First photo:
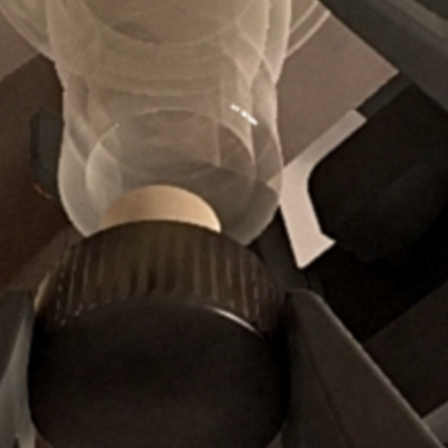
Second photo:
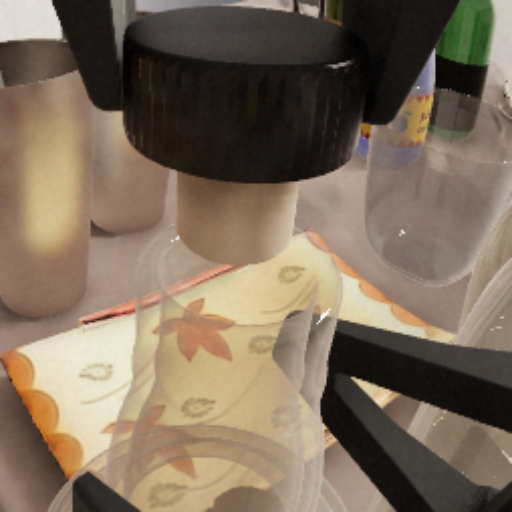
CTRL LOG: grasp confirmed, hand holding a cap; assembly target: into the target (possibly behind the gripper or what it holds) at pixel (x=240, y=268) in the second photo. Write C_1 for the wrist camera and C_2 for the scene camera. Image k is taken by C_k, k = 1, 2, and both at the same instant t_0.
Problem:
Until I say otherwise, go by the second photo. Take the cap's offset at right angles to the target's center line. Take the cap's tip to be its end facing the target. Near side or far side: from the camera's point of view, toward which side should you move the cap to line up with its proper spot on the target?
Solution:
Far side
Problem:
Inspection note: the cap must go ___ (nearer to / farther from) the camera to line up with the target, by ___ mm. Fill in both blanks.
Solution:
Farther from, 1.9 mm
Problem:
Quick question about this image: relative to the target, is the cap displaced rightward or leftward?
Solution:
It's displaced leftward.
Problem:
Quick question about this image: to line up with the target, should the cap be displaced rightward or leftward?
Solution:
It should be displaced rightward.
